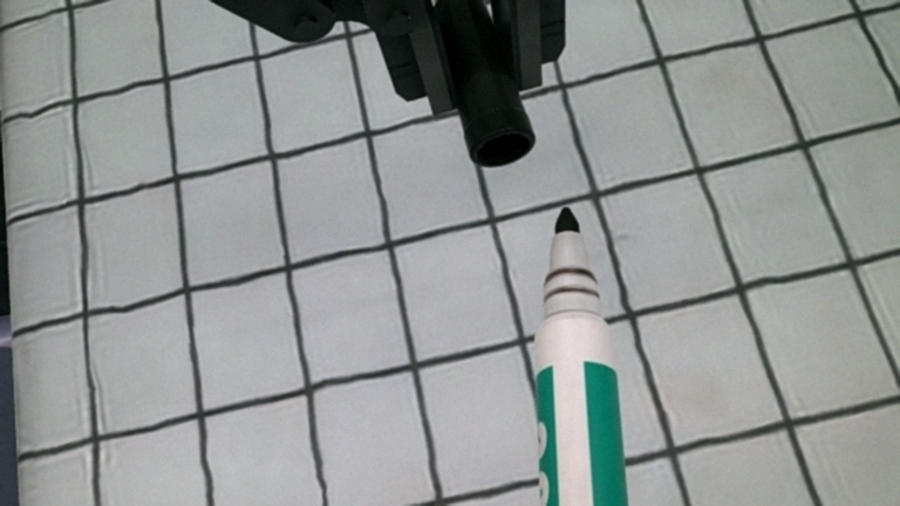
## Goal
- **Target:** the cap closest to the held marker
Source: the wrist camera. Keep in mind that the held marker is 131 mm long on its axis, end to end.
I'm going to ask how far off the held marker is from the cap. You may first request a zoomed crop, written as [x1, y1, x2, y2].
[350, 30, 640, 320]
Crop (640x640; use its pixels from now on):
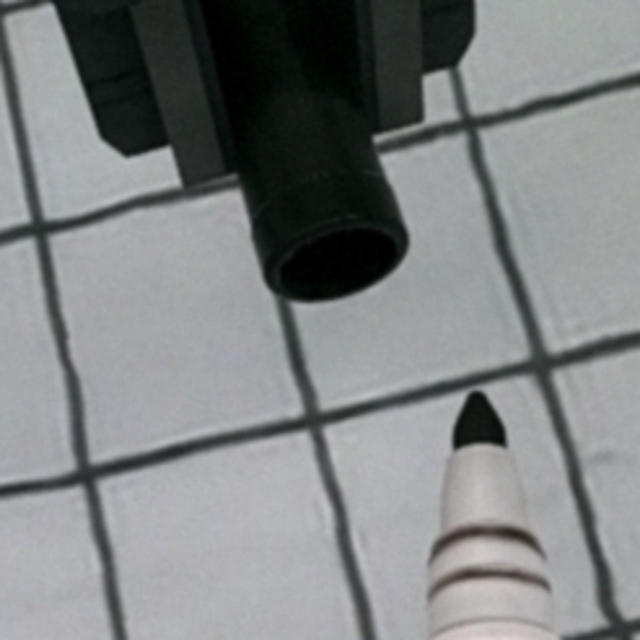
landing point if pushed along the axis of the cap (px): [417, 218]
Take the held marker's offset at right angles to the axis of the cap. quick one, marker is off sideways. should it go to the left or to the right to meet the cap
to the left
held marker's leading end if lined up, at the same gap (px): [392, 437]
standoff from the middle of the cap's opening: 21.3 mm
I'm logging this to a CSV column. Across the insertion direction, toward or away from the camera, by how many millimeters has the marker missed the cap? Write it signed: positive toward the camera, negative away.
3.6
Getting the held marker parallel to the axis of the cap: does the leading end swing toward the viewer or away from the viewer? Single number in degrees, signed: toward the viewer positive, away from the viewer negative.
9
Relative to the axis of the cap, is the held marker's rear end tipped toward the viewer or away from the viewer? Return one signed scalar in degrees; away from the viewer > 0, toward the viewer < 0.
-9
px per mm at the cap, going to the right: 9.5
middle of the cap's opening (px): [338, 263]
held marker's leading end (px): [476, 393]
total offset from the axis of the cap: 10.0 mm
